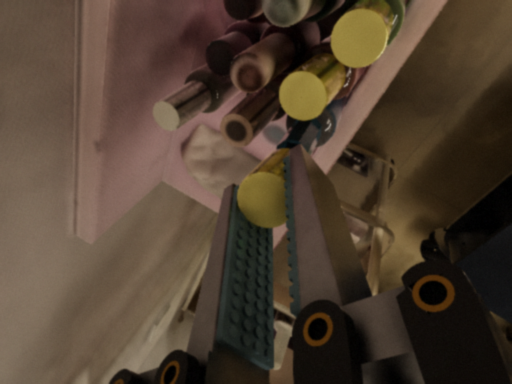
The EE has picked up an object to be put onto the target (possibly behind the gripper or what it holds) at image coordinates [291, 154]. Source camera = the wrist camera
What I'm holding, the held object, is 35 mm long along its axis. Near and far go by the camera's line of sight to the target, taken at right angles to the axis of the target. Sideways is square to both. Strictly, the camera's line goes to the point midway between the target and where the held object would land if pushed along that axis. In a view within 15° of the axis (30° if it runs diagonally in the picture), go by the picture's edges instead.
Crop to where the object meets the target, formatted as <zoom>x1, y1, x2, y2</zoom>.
<zoom>200, 120, 350, 270</zoom>
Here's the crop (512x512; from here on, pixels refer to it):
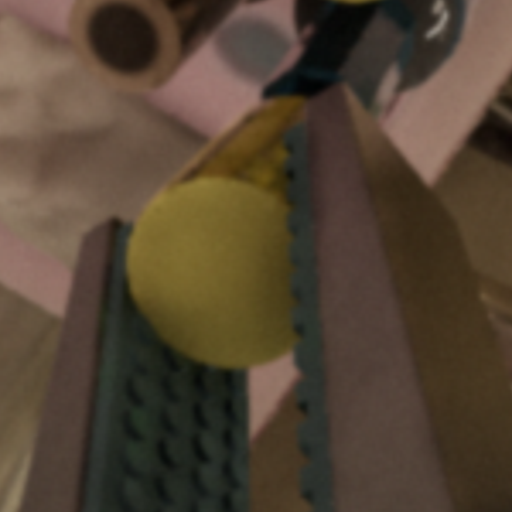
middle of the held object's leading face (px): x=293, y=177
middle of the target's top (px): x=313, y=119
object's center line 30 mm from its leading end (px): x=235, y=258
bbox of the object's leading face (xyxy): [213, 95, 376, 255]
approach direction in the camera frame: [0.35, -0.53, 0.77]
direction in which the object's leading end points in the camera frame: [0.28, -0.33, 0.90]
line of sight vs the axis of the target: 31 deg
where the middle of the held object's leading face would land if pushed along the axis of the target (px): x=329, y=115
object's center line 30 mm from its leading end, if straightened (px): x=213, y=315
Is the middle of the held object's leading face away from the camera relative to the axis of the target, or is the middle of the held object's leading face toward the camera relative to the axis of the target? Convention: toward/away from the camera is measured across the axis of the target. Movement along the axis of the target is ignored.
toward
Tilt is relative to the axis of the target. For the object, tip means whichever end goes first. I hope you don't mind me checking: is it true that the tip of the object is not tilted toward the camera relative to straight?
Yes
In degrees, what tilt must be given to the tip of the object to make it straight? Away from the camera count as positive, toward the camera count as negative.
-14°
